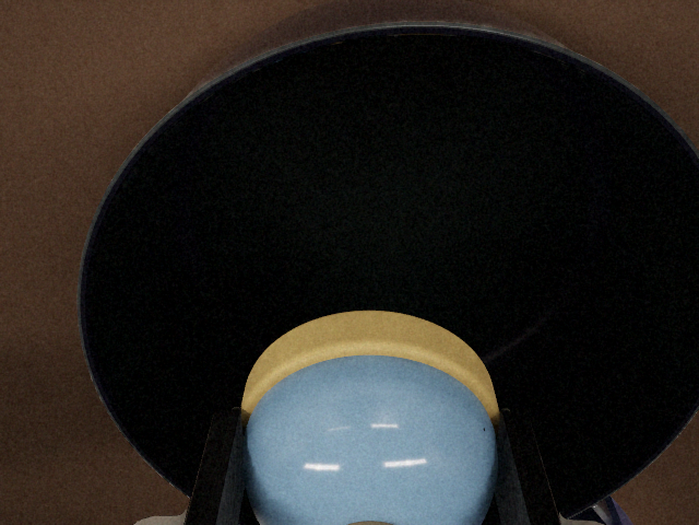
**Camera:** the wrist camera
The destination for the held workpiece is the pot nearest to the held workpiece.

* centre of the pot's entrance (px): (403, 360)
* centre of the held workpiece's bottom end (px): (368, 407)
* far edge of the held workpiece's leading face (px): (375, 487)
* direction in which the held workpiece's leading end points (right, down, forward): [0.02, -0.54, 0.84]
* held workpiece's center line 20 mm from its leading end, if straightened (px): (370, 469)
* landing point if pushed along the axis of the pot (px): (367, 386)
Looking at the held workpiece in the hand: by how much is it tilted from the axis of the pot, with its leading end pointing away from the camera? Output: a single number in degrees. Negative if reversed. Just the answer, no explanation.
-2
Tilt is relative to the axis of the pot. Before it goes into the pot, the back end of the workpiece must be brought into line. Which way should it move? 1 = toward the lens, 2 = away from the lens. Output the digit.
1
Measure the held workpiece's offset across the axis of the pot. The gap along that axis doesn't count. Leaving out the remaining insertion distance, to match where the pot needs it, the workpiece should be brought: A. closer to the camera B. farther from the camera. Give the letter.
A
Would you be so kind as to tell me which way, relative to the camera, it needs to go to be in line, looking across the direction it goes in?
Toward the camera
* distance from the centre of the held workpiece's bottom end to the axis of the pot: 13.0 mm
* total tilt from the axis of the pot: 2 deg
